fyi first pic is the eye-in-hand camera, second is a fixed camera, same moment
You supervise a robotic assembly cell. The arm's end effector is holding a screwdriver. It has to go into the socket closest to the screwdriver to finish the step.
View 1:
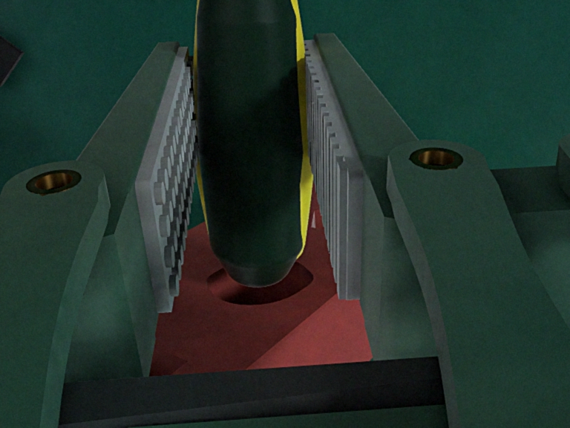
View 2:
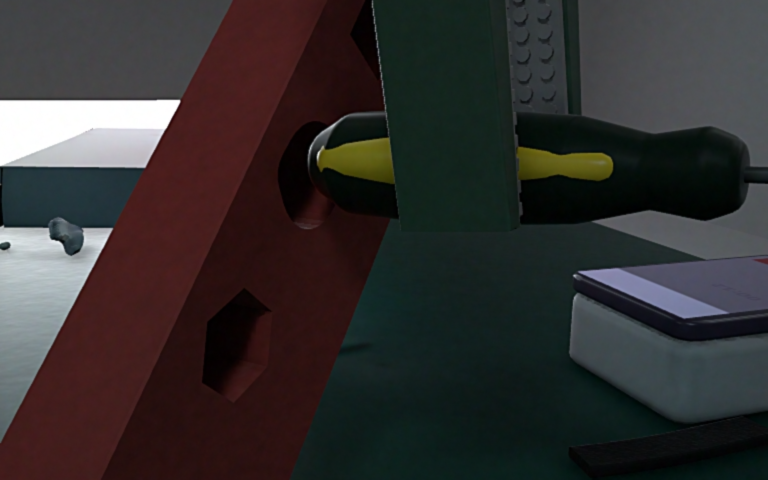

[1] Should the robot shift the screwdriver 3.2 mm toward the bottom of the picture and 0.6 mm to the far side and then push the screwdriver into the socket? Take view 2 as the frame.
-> Not yet. Tilt the screwdriver's back end 3° toward the bottom of the picture and 4° to the far side, pivoting on its leading end. Then make that move, and push it straight in.
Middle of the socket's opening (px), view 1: (259, 279)
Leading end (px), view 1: (258, 276)
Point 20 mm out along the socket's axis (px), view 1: (251, 206)
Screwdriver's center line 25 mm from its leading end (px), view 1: (255, 185)
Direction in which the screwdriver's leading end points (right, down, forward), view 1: [0.01, 0.90, 0.44]
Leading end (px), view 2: (321, 162)
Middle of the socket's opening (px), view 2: (313, 175)
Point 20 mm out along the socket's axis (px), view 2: (386, 183)
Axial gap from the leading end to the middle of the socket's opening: 2.4 mm
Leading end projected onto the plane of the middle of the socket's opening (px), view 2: (313, 161)
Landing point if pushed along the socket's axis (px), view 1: (259, 285)

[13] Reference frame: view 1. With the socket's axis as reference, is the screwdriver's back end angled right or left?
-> Right
